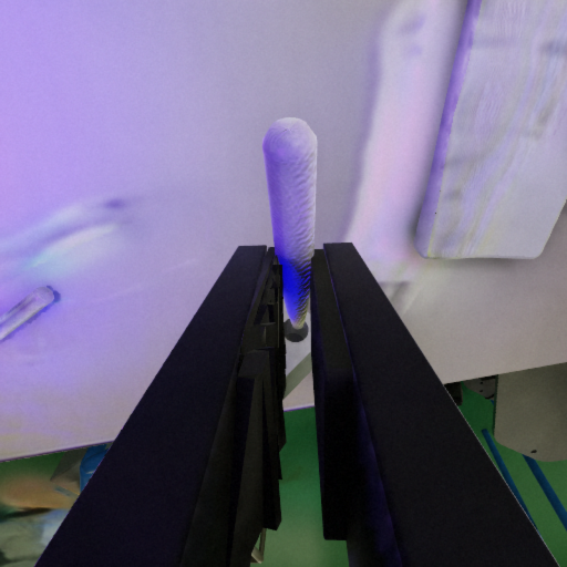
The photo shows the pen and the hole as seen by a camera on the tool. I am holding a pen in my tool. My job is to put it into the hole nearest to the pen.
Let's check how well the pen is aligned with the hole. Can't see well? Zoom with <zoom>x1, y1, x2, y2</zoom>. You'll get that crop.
<zoom>190, 250, 360, 420</zoom>
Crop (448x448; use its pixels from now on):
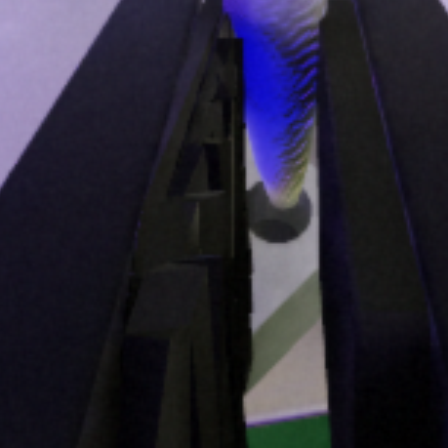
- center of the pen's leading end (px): (283, 197)
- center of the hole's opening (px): (277, 209)
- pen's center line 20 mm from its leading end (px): (280, 102)
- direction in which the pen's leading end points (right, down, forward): [0.05, 0.54, 0.84]
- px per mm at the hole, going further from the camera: 7.3
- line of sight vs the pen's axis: 26 degrees
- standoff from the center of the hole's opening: 16.6 mm
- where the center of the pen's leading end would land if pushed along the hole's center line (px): (276, 246)
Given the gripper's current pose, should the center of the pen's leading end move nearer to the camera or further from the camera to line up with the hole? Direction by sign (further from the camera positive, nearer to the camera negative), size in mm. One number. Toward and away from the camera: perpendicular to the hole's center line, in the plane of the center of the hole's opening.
4.8
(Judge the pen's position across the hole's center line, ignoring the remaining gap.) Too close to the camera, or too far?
Too close.
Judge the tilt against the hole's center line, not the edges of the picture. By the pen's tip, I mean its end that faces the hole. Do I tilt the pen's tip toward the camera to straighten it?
No.
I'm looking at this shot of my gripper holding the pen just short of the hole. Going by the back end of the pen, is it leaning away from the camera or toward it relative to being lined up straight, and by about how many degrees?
Away from the camera, 4°
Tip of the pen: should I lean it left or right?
Left.
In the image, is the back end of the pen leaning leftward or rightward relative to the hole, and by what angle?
Leftward, 5°
